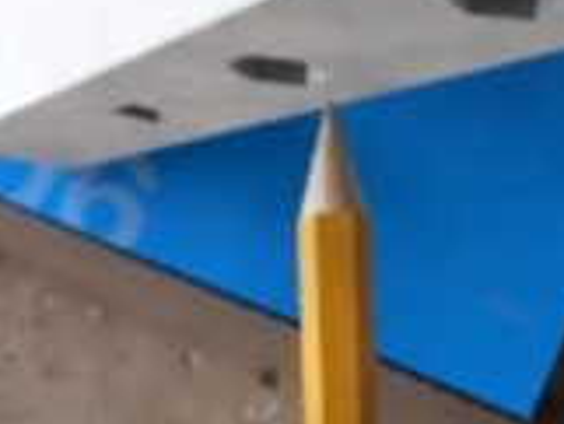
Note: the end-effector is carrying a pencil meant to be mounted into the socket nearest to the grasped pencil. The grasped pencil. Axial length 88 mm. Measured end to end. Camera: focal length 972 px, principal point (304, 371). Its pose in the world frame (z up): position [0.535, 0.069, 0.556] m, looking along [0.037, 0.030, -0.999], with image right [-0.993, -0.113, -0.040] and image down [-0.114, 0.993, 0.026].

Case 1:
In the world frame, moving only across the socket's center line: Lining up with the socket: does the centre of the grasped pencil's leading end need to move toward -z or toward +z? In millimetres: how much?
+z, 3.2 mm
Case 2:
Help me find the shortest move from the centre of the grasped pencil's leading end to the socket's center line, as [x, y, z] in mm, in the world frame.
[5.4, 0.0, 3.2]
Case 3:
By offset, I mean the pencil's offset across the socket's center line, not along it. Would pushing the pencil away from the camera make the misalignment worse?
Yes
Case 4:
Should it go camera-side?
Yes.
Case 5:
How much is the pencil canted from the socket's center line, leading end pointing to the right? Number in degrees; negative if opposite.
-8
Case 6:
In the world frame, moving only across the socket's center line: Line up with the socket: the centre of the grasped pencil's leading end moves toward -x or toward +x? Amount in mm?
+x, 5.4 mm
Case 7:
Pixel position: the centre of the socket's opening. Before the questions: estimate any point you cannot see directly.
(277, 71)
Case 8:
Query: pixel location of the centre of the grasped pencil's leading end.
(330, 100)
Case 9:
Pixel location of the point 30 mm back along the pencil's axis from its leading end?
(340, 388)
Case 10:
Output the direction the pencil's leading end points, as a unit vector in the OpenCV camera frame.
[-0.03, -1.00, -0.03]
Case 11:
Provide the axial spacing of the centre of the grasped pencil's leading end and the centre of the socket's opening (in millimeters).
1.5 mm
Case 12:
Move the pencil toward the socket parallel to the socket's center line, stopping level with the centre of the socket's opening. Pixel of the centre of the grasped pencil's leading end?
(332, 85)
